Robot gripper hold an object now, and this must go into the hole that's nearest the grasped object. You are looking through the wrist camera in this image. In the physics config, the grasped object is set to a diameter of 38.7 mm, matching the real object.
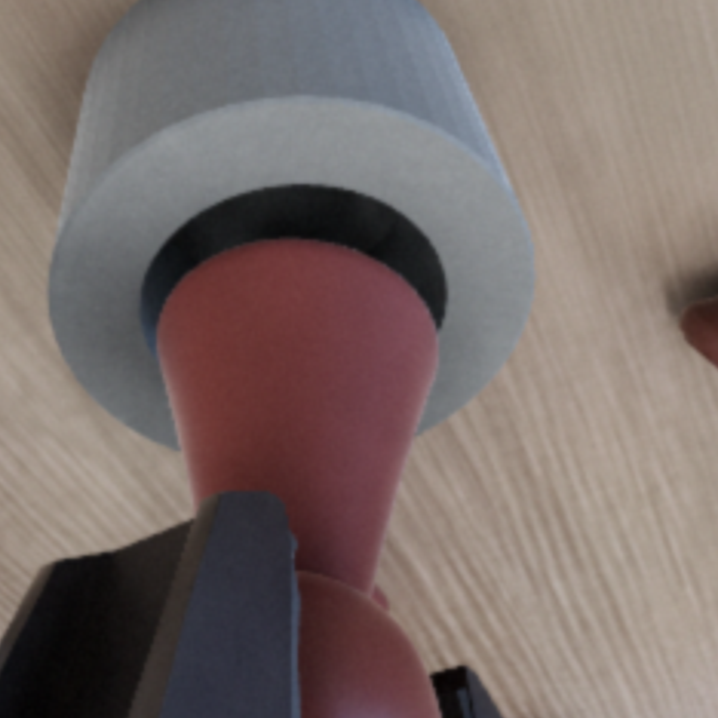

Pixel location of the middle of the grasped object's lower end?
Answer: (297, 338)
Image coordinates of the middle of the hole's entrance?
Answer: (294, 311)
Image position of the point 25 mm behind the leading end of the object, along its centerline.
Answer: (285, 486)
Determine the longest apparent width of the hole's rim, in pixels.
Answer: 308 px
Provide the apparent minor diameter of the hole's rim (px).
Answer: 231 px
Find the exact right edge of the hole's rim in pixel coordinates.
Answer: (447, 295)
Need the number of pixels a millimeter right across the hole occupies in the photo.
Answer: 7.1
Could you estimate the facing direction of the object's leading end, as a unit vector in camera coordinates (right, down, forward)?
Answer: [0.07, -0.61, 0.79]
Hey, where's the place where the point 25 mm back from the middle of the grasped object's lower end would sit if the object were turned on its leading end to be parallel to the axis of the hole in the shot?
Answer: (312, 482)
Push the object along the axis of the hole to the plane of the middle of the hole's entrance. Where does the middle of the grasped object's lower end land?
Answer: (295, 323)
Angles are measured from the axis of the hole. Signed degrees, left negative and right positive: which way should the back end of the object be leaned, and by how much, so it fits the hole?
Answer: +8°
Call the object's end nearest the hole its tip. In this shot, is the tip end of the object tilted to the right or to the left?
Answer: It's tilted to the right.
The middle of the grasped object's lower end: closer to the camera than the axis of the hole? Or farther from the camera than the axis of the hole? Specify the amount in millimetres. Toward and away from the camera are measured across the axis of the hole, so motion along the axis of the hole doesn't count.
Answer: Farther, 2.4 mm
